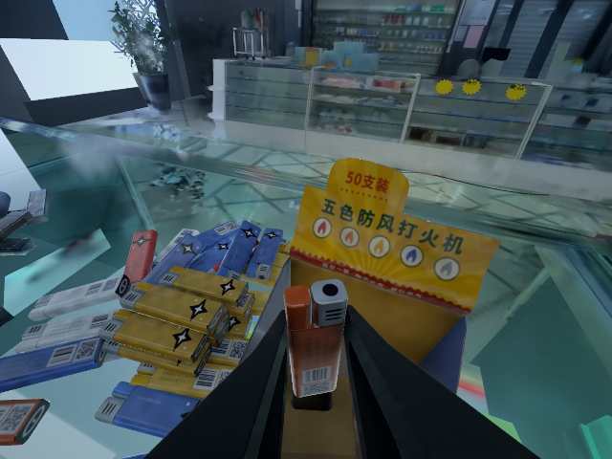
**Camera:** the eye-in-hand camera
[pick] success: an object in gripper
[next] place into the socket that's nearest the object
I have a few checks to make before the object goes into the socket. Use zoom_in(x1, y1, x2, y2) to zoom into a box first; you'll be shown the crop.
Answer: zoom_in(230, 290, 390, 450)
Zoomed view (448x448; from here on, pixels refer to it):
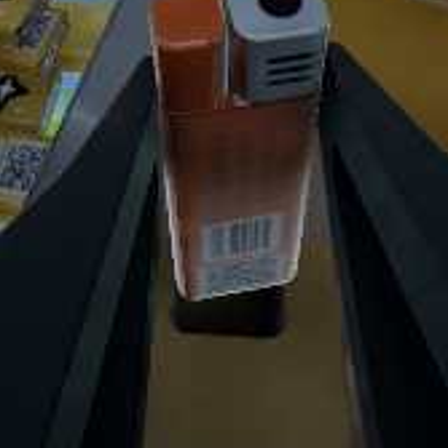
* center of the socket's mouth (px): (228, 302)
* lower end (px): (234, 260)
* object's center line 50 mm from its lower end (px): (236, 131)
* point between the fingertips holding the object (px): (239, 79)
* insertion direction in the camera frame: [-0.05, 0.80, 0.60]
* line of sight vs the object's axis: 22°
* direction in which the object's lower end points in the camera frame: [0.02, 0.80, 0.60]
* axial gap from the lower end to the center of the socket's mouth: 21.4 mm
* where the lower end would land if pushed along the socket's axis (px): (228, 300)
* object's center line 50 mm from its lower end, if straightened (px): (255, 132)
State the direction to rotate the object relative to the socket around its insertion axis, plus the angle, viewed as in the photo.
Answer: clockwise, 11°
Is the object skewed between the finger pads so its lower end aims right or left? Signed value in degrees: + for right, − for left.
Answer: 0
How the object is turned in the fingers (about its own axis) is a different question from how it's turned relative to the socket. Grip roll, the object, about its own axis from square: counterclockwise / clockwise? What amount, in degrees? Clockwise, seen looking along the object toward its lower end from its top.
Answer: counterclockwise, 9°
